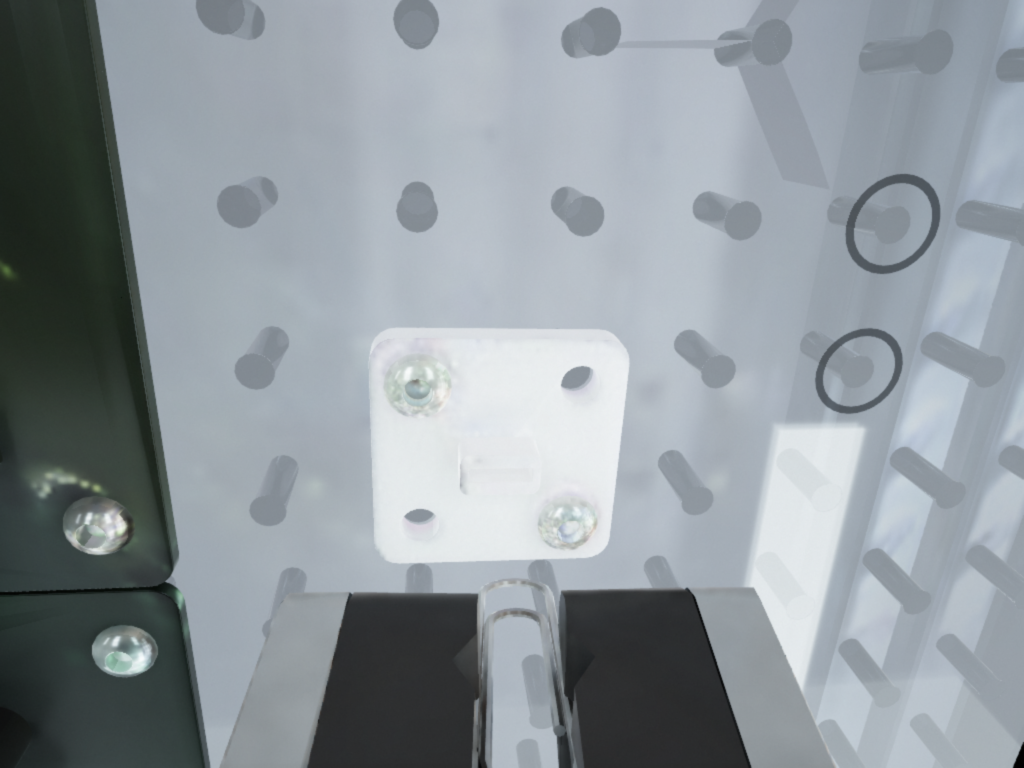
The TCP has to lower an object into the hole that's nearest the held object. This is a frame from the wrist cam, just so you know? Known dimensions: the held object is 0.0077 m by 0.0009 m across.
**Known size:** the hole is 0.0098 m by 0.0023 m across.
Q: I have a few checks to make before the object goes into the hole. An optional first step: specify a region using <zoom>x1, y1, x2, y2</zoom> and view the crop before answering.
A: <zoom>250, 208, 810, 768</zoom>
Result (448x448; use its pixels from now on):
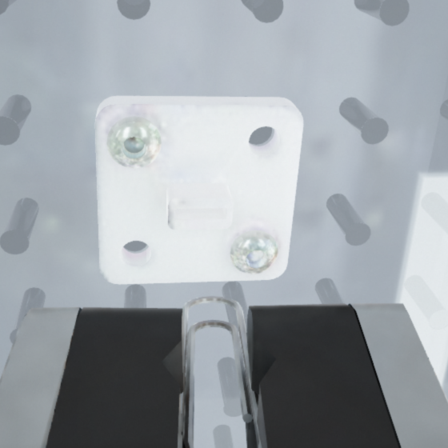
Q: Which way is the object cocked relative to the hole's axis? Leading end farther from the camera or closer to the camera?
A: farther
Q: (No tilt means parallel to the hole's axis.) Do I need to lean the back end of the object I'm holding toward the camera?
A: No.
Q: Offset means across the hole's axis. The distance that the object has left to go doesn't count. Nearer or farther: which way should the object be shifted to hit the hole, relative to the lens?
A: Farther
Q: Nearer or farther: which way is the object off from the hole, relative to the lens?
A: Nearer
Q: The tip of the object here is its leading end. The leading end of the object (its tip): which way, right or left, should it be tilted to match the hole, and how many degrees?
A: Left, 3°
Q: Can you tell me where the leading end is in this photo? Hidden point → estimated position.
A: (211, 298)
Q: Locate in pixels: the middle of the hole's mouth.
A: (200, 214)
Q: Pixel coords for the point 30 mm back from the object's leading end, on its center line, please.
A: (219, 436)
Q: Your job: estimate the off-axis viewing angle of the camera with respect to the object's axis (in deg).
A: 21°
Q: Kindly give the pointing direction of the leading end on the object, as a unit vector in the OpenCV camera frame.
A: [-0.02, -0.10, 0.99]
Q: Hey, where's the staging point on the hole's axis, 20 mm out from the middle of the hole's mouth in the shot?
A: (213, 275)
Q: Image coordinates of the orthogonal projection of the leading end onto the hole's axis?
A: (225, 331)
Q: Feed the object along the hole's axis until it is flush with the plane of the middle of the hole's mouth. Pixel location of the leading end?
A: (190, 187)
